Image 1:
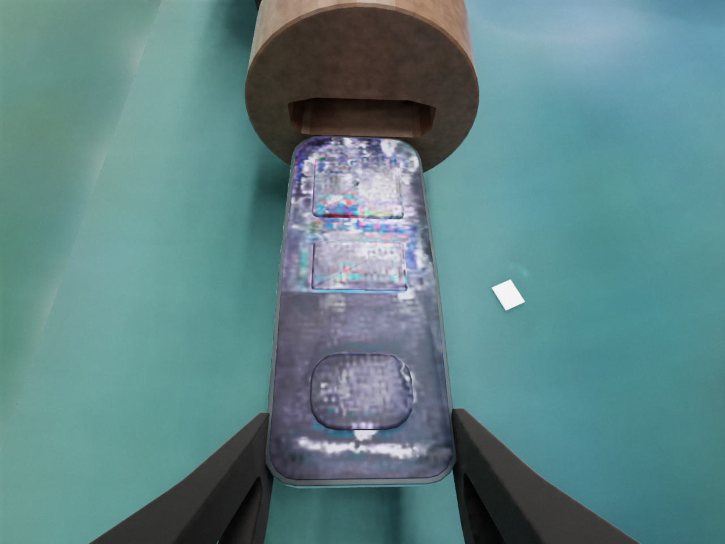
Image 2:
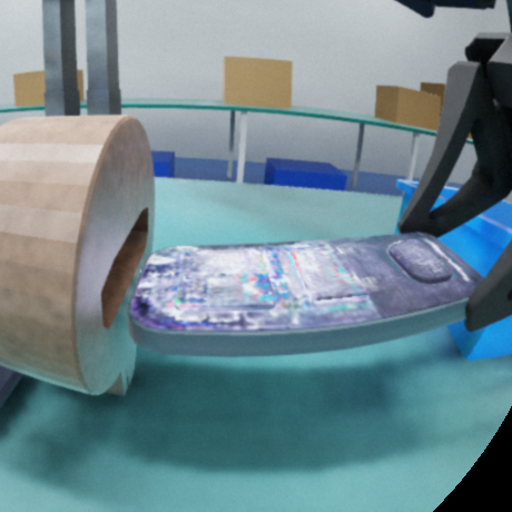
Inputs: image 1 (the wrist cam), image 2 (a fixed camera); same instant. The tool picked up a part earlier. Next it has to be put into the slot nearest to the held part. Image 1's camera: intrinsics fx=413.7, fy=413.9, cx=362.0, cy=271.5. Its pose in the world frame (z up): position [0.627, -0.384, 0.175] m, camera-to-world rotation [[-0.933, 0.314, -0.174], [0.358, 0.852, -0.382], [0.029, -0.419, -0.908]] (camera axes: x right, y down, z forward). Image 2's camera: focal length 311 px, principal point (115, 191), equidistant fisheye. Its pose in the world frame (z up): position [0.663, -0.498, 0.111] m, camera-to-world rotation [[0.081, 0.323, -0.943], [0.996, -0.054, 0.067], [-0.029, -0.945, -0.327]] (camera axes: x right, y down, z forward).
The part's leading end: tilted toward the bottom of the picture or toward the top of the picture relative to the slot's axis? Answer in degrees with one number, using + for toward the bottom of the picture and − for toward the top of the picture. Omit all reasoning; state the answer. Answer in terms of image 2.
6
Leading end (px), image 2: (138, 290)
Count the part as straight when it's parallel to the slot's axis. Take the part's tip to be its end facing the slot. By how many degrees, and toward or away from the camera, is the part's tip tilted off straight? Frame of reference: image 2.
2 degrees, away from the camera.
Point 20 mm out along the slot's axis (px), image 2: (198, 264)
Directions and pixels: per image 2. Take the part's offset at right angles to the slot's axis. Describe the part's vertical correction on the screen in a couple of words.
Move it up
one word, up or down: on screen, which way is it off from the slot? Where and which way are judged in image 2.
down
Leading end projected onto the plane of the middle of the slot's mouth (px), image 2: (129, 289)
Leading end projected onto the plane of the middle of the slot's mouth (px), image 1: (356, 139)
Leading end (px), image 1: (356, 144)
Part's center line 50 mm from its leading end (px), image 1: (358, 254)
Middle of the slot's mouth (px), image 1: (361, 118)
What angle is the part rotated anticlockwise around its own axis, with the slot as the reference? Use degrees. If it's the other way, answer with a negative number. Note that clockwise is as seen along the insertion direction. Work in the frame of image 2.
-2
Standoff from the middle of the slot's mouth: 0.3 cm
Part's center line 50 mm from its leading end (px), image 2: (301, 288)
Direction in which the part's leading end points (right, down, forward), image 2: [-0.96, 0.04, 0.29]
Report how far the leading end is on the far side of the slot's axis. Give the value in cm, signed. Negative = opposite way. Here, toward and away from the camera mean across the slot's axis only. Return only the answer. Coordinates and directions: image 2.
0.5
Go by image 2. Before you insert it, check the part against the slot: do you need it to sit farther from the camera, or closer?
Closer
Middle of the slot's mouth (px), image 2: (130, 257)
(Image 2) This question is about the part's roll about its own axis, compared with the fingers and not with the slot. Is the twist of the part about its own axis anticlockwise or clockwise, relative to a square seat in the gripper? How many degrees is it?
Clockwise, 5 deg
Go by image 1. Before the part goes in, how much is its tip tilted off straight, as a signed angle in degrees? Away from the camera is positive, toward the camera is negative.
+6°
